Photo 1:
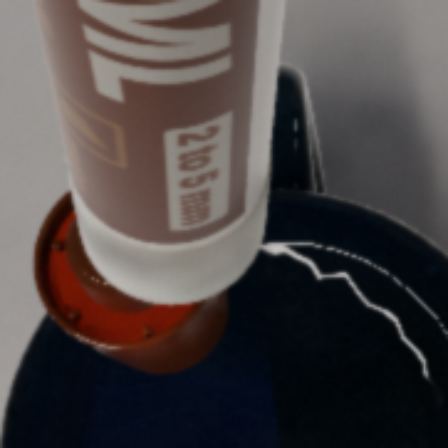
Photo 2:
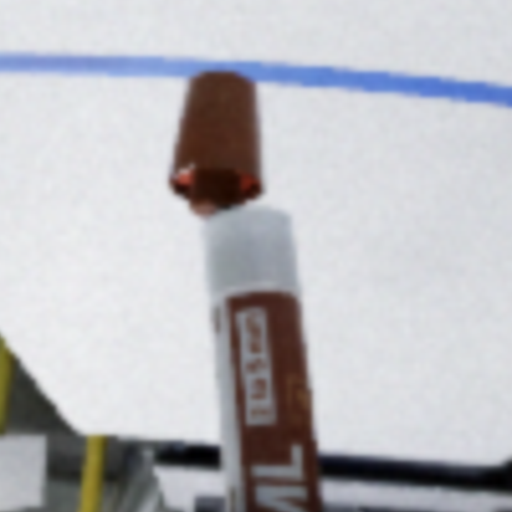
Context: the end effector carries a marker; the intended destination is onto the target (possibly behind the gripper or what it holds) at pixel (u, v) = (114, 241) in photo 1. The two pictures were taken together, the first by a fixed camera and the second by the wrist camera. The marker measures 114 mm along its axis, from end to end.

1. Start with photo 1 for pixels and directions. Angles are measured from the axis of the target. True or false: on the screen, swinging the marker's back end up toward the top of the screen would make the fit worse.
True
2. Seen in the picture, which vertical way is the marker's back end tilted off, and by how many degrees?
Up, 3°
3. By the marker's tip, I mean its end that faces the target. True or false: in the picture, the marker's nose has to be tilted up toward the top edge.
True
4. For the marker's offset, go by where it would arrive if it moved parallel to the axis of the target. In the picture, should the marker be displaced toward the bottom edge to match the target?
Yes
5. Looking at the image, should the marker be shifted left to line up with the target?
Yes
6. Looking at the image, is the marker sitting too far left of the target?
No
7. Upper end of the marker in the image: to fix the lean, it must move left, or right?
left
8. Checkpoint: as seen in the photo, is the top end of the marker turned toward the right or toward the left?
right
